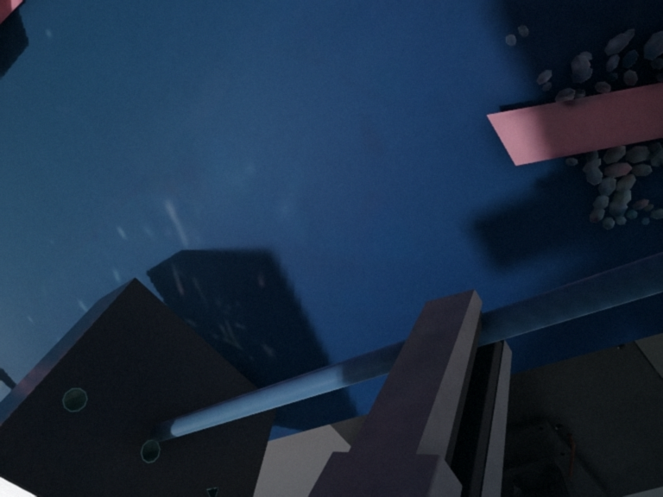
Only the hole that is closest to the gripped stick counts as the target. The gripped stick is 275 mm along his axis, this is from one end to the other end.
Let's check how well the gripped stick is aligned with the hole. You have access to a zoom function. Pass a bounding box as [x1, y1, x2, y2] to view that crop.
[120, 390, 220, 490]
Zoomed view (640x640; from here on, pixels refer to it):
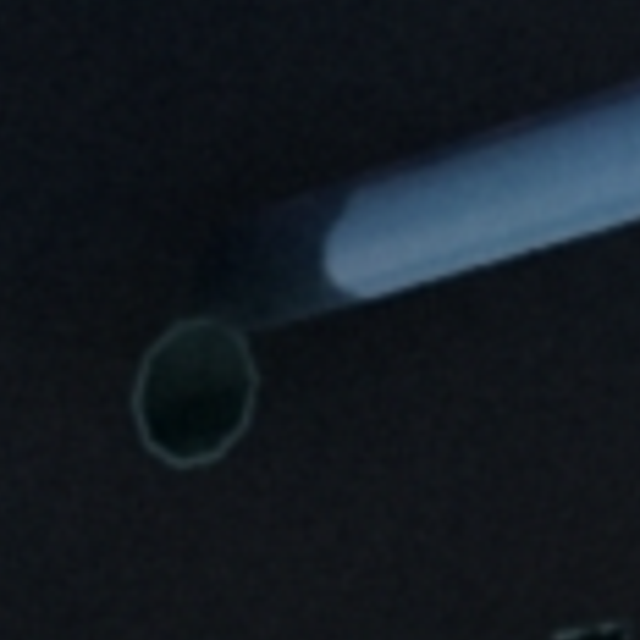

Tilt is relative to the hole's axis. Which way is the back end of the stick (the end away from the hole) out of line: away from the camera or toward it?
Toward it

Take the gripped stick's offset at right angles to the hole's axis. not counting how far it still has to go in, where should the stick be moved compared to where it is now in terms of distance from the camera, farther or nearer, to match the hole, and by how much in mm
nearer, 2.4 mm

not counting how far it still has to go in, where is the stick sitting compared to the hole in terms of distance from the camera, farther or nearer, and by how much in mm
farther, 2.4 mm
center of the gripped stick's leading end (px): (244, 274)
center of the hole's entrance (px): (196, 391)
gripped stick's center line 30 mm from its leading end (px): (532, 182)
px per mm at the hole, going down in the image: 17.1
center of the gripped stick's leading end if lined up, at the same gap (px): (223, 382)
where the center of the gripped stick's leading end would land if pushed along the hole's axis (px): (218, 283)
